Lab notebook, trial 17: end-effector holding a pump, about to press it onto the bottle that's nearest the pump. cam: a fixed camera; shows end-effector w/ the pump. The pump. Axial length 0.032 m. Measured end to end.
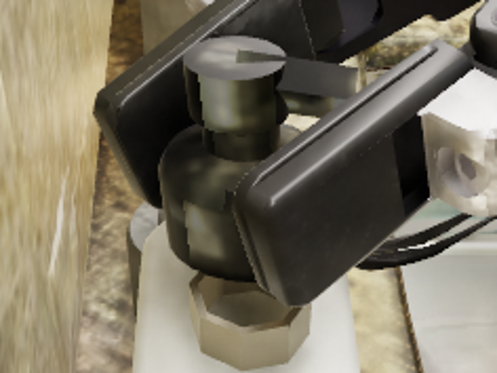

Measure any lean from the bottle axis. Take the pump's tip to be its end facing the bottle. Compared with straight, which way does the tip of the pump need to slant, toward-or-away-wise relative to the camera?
Away from the camera

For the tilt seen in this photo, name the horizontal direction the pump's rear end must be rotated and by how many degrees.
Right, 4°
